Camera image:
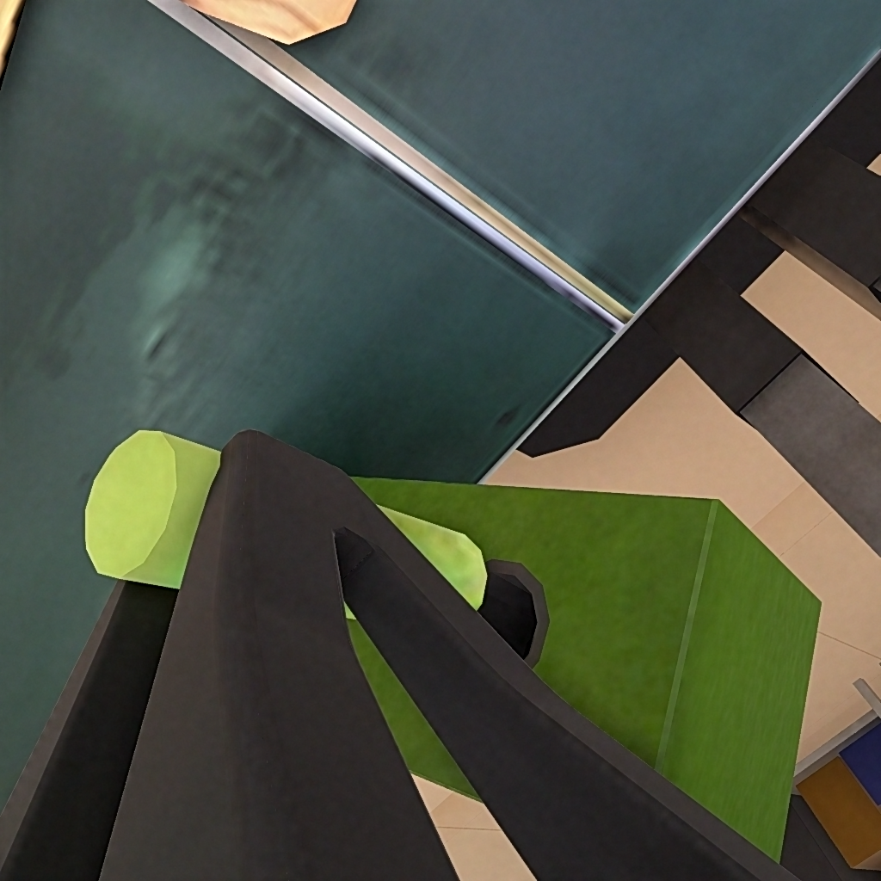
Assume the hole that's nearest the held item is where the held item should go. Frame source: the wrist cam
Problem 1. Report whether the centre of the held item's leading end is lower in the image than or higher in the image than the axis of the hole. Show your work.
Leading end at (448, 583), hole at (486, 628)
Gap along the axis ≈ 11.1 mm
Pushed straight in, it lands at (494, 607)
Its miss has a component of 22.1 px up in the image
Scale that way ≈ 7.0 px/mm
Offset = 22.1 / 7.0 = 3.2 mm
So: higher

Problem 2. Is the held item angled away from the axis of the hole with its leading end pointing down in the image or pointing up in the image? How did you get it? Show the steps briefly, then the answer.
Leading end at (448, 583)
50 mm back along its center line: (119, 499)
If it were straight, that would be at (130, 417)
The difference has a component of 77.6 px down in the image
At about 11.01 px/mm, that's 77.6 / 11.01 = 7.0 mm
Its rear end leans asin(7.0 / 50) = 8° that way, so its leading end points up in the image
So: up

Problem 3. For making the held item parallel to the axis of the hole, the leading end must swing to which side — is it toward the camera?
yes
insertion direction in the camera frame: [0.61, 0.43, 0.66]
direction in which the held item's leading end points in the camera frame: [0.60, 0.28, 0.75]
